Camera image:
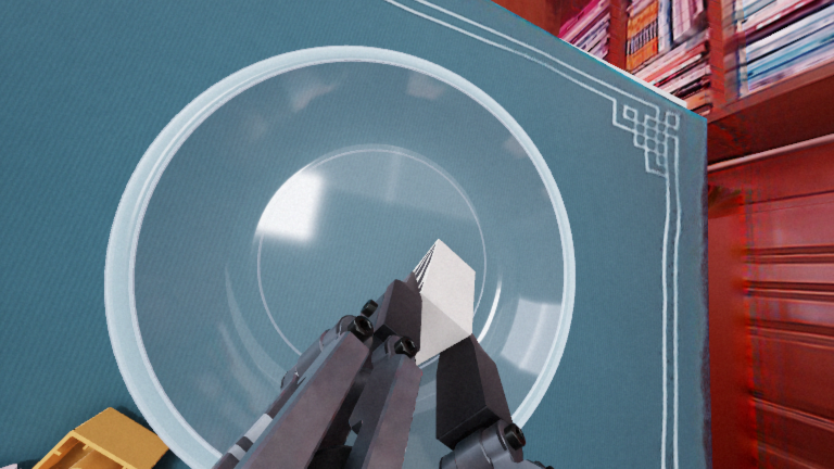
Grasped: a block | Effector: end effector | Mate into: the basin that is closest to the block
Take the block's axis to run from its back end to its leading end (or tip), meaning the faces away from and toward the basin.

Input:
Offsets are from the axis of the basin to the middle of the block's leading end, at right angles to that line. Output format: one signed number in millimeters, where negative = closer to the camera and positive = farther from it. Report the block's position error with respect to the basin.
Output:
13.3
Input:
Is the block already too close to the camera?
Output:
No
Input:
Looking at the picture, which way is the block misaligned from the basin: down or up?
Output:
Down
